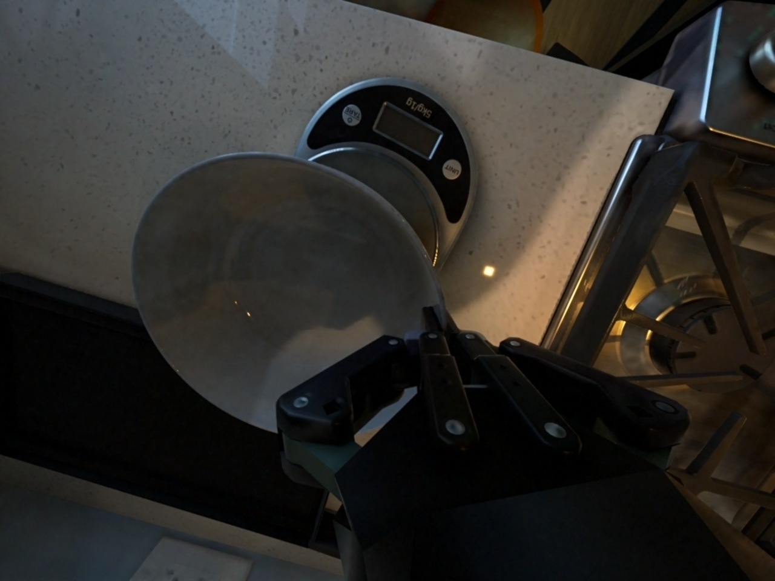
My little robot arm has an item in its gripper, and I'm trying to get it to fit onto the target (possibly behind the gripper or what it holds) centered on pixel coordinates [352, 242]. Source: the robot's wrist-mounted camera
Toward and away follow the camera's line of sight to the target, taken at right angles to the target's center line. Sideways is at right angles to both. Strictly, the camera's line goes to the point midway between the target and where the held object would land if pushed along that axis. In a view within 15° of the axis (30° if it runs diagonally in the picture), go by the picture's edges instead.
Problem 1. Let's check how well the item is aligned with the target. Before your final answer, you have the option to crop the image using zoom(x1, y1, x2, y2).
zoom(150, 20, 550, 420)
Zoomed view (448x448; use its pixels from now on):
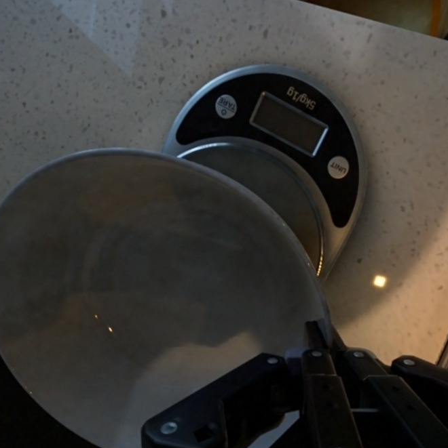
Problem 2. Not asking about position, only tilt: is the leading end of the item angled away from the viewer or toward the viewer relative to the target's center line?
toward
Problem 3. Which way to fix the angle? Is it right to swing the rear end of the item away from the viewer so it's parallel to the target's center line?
no
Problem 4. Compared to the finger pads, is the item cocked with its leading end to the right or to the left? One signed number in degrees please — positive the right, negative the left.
6
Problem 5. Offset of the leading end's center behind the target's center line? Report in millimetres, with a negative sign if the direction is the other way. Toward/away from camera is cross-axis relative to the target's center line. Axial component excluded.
32
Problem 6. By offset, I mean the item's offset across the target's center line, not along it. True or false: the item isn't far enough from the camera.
False
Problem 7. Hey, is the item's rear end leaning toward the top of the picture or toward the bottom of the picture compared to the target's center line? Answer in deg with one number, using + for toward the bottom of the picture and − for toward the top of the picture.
8
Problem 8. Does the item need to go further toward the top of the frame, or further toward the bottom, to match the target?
Further toward the top
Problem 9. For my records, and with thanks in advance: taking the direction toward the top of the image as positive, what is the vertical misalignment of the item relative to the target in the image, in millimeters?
-16 mm
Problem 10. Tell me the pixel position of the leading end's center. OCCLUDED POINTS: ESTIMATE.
[195, 294]
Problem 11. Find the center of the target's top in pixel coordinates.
[226, 249]
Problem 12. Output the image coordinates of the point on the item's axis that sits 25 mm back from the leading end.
[182, 309]
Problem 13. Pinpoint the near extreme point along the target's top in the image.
[313, 197]
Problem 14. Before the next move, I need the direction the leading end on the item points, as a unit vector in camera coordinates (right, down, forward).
[0.10, -0.41, 0.91]
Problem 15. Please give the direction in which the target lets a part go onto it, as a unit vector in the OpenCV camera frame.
[0.07, -0.24, 0.97]
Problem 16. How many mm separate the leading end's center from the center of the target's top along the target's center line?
Can't tell exactly from nearly end-on: about 1 to 25 mm. A side view would help.
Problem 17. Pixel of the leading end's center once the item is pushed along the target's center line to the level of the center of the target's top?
[202, 289]
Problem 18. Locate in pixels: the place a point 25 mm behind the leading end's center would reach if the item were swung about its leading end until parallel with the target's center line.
[183, 303]
